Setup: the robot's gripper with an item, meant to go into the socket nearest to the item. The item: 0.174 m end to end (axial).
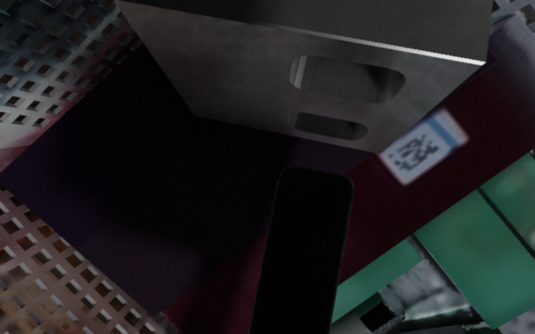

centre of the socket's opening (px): (325, 126)
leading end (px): (317, 171)
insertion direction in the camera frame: [0.22, -0.96, 0.19]
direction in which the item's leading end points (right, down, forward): [0.21, -0.96, 0.19]
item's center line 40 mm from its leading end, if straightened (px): (291, 300)
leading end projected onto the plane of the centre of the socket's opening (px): (325, 131)
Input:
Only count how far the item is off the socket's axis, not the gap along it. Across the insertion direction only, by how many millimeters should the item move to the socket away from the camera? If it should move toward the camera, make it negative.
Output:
-4.6 mm
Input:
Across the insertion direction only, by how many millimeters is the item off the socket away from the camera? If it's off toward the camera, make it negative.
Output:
+4.6 mm
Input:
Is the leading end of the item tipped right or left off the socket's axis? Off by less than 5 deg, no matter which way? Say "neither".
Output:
neither
